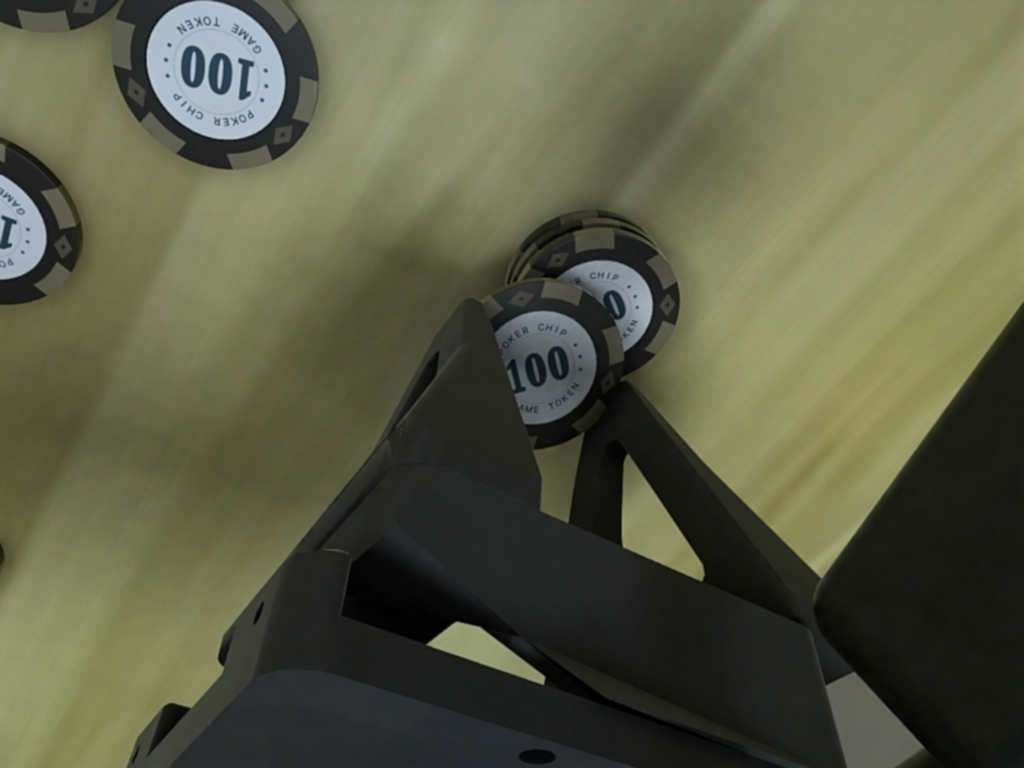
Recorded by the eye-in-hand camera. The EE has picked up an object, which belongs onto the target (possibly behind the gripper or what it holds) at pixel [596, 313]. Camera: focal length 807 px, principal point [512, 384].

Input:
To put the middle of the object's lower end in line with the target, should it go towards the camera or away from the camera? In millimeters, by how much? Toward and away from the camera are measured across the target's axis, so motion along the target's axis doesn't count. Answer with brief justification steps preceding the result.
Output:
Leading end at [535, 364], target at [596, 313]
Gap along the axis ≈ 11.6 mm
Pushed straight on, it lands at [529, 338]
Its miss has a component of 5.5 px away from the camera
Scale that way ≈ 3.63 px/mm
Offset = 5.5 / 3.63 = 1.5 mm
Final answer: 1.5 mm towards
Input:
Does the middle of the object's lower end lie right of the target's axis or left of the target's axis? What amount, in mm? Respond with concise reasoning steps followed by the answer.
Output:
Leading end at [535, 364], target at [596, 313]
Gap along the axis ≈ 11.6 mm
Pushed straight on, it lands at [529, 338]
Its miss has a component of 71.1 px left
Scale that way ≈ 4.23 px/mm
Offset = 71.1 / 4.23 = 16.8 mm
Final answer: 16.8 mm left
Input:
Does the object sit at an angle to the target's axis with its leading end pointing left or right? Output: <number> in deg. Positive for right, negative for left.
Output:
-10
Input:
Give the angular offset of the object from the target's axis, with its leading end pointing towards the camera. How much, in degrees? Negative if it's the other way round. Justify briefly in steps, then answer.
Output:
If it were straight, the object would be seen about 33° from end-on
It's seen about 25° from end-on
Its tail end leans 33 - 25 = 8° towards the camera, so its leading end points away from the camera
Final answer: -8
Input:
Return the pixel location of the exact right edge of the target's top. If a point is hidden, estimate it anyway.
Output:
[680, 288]
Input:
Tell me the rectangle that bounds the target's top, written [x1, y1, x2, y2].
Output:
[512, 234, 680, 383]
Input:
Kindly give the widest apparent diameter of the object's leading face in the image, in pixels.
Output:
177
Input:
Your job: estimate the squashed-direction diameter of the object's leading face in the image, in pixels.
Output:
160
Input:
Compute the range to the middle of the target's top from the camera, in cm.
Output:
19.2 cm
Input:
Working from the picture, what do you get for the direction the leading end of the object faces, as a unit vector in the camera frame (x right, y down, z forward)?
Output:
[-0.22, -0.36, 0.91]
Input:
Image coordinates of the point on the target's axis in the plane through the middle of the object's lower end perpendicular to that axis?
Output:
[605, 337]
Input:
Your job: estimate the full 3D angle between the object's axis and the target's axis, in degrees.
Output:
14
